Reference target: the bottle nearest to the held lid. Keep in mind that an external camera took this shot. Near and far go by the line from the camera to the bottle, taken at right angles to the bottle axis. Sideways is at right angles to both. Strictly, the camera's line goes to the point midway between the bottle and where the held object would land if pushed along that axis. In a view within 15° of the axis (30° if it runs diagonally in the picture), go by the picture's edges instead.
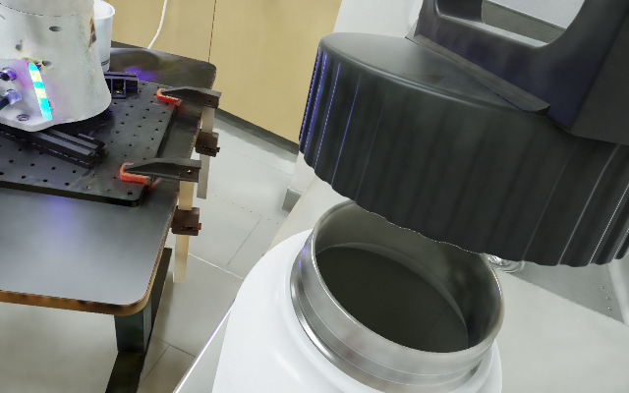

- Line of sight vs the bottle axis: 49°
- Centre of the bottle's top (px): [408, 263]
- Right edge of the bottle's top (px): [506, 320]

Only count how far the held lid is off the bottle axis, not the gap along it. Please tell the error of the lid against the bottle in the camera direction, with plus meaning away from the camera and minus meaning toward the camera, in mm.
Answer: -9 mm

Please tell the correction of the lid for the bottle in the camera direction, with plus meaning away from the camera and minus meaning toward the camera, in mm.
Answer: +9 mm
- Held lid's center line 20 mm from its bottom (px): [488, 80]

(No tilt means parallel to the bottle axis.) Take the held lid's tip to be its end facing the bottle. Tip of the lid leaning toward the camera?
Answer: Yes

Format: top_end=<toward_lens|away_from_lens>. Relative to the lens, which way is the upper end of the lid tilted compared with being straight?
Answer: top_end=away_from_lens
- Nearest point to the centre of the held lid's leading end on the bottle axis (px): [469, 158]
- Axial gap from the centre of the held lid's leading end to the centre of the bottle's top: 37 mm

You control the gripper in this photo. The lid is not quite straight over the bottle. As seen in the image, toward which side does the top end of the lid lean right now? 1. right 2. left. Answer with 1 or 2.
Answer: 2
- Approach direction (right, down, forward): [-0.25, 0.75, 0.62]
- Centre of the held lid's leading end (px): [455, 171]
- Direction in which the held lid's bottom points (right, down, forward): [-0.19, 0.88, 0.44]
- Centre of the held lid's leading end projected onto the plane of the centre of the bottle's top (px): [394, 279]
